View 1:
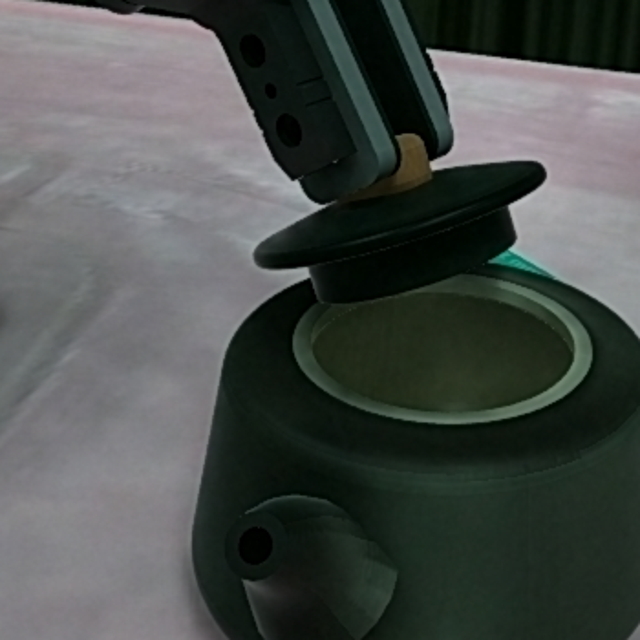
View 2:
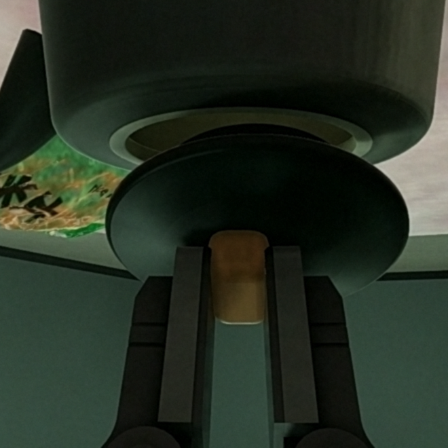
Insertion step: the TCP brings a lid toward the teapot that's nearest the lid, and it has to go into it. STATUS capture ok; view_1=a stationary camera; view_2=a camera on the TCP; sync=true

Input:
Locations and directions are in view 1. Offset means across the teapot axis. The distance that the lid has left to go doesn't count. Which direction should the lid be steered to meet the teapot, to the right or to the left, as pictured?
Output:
It should be steered to the right.

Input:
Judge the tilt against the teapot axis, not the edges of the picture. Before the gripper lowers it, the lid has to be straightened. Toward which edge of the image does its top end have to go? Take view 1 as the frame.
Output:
Right

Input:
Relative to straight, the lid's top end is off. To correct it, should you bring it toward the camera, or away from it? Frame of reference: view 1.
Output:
toward

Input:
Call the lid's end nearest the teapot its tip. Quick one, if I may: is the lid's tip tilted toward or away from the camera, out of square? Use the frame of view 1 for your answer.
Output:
Toward

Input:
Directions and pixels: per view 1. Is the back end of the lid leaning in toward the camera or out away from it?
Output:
away

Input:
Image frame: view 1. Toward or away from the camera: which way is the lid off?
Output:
Away from the camera

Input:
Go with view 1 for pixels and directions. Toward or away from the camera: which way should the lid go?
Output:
Toward the camera

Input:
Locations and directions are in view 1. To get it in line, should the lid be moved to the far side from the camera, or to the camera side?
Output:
To the camera side, 9 mm.
